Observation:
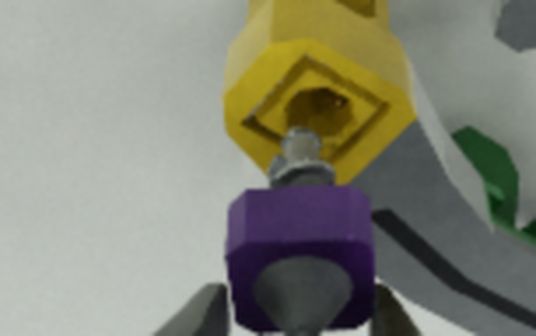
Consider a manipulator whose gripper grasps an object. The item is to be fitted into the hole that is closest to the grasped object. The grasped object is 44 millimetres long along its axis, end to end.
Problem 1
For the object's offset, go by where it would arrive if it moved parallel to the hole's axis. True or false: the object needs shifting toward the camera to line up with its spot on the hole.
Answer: False
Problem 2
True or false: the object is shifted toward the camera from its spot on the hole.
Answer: True
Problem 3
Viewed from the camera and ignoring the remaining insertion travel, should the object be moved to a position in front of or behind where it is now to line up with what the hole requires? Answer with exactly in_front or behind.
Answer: behind
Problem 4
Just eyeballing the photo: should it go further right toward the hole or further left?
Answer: It should go further right.
